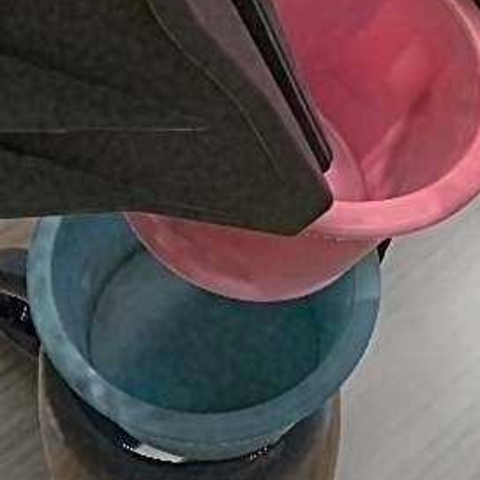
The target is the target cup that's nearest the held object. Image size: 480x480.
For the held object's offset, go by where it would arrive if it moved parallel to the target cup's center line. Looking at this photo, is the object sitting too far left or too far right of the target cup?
It's sitting too far right.

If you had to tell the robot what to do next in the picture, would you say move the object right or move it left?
I'd say move it left.

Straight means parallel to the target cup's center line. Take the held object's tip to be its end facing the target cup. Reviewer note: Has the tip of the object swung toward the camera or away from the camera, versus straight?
The tip has swung 5° toward the camera.

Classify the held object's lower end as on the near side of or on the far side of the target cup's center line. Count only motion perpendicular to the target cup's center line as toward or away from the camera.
far side

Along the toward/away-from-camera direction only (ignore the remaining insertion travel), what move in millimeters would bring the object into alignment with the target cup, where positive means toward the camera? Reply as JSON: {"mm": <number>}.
{"mm": 5.2}

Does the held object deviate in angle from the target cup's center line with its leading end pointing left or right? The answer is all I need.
left

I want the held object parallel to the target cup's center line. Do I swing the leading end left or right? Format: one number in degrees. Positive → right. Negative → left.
16

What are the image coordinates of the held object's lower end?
(240, 181)

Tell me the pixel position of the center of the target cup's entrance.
(200, 266)

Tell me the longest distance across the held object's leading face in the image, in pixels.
271 px

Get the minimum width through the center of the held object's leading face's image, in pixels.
217 px

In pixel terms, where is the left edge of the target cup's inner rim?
(50, 261)

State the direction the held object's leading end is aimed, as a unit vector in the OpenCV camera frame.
[-0.17, 0.58, 0.80]

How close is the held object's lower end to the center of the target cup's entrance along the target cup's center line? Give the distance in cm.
3.09 cm

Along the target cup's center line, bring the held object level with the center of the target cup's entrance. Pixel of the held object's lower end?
(237, 244)

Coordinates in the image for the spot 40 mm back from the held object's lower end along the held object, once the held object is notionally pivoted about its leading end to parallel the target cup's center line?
(243, 79)

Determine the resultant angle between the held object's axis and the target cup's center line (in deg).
17°
